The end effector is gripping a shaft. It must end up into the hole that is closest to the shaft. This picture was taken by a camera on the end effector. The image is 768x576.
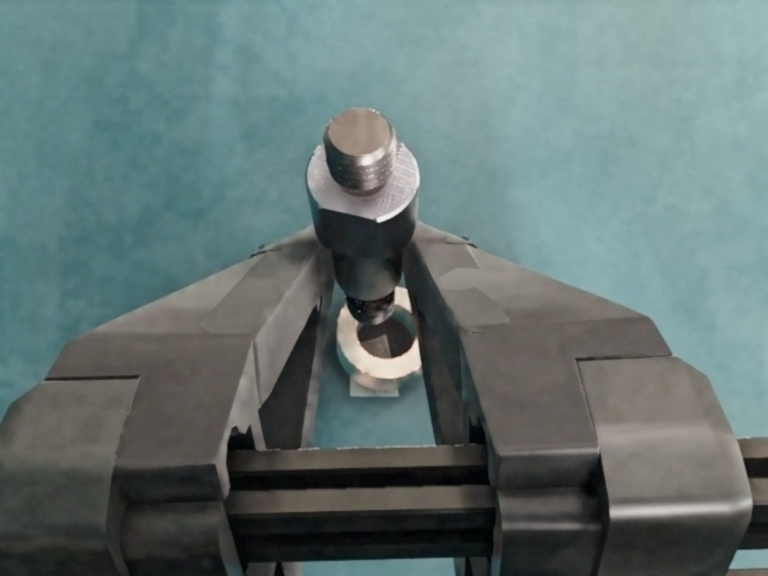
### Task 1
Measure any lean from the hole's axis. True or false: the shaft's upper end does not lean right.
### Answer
true

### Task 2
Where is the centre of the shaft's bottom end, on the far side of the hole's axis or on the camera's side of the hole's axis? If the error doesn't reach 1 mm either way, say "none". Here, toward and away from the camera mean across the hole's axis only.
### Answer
far side

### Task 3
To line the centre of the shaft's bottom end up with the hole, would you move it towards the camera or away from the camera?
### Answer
towards

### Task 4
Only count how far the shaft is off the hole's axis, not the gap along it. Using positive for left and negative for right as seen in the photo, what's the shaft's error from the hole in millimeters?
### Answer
+4.5 mm

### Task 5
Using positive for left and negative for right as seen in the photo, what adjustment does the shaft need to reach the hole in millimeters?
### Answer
-4.5 mm
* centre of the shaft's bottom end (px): (371, 305)
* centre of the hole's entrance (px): (386, 330)
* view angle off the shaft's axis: 25 degrees
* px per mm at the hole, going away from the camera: 3.7
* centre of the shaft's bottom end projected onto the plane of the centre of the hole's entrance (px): (370, 318)
